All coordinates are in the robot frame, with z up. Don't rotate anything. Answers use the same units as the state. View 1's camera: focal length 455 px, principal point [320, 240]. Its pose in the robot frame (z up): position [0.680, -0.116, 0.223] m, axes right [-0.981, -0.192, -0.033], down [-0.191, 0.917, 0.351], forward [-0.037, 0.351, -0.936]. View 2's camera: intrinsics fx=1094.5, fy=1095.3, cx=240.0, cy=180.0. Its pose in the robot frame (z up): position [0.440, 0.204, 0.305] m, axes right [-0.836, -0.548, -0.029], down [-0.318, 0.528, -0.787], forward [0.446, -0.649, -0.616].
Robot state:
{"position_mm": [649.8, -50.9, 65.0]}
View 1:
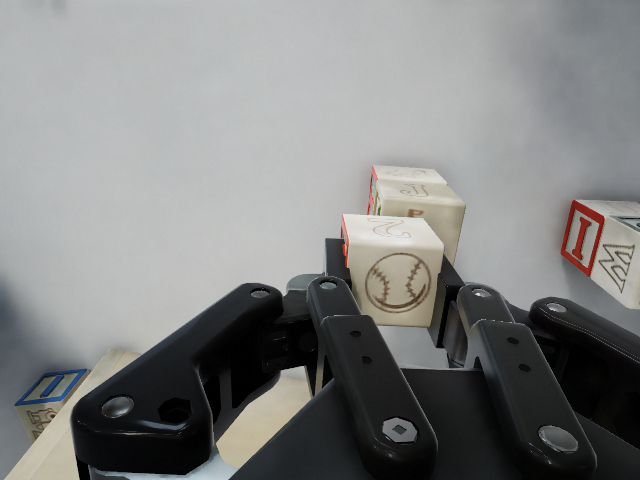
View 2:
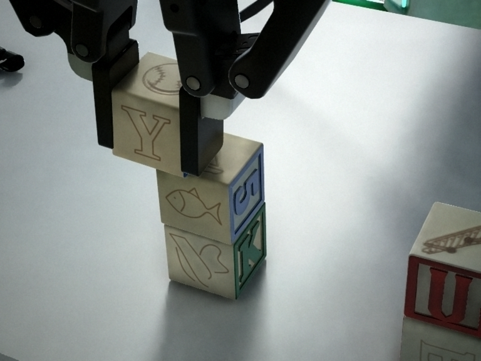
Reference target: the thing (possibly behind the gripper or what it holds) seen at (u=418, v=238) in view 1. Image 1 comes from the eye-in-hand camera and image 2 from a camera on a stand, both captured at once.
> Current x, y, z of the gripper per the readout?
[649.8, -50.9, 65.0]
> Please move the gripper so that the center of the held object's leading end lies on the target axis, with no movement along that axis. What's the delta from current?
[-13.9, -7.9, 0.0]
